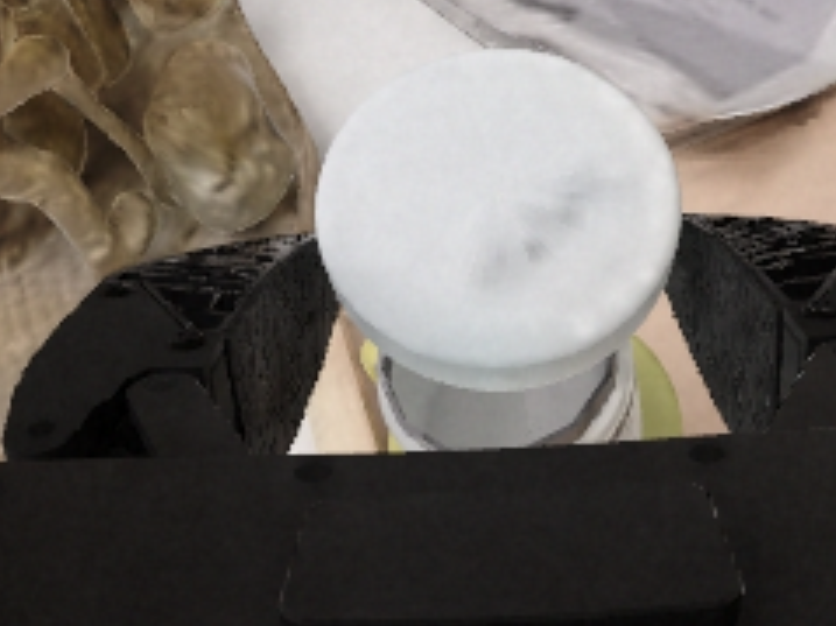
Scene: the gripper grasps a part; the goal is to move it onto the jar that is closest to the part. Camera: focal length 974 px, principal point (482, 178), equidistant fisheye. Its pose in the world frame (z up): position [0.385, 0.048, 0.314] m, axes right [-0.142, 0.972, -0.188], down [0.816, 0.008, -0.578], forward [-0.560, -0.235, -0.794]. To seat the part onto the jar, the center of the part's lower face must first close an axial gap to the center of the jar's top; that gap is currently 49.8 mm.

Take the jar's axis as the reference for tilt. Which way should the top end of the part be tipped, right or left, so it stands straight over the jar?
It should be tipped left.
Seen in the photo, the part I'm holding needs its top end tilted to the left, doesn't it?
Yes
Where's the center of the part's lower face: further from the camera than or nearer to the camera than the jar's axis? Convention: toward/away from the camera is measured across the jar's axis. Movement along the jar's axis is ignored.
nearer
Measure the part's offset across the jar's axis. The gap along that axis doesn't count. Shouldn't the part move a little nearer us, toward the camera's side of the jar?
No
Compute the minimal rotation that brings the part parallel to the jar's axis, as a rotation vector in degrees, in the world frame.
[9, -4, 0]
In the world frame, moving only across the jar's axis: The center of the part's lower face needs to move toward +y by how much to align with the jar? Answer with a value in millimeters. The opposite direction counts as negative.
-10.0
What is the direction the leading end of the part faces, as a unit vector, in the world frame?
[-0.07, -0.16, -0.98]
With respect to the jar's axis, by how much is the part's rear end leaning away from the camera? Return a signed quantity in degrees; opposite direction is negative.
-7.5
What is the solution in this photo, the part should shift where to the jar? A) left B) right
A
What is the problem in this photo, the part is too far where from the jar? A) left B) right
B
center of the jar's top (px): (494, 343)
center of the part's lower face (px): (498, 222)
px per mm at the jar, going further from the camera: 4.1
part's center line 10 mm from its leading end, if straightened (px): (488, 189)
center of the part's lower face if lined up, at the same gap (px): (442, 217)
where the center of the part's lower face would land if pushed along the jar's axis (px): (539, 350)
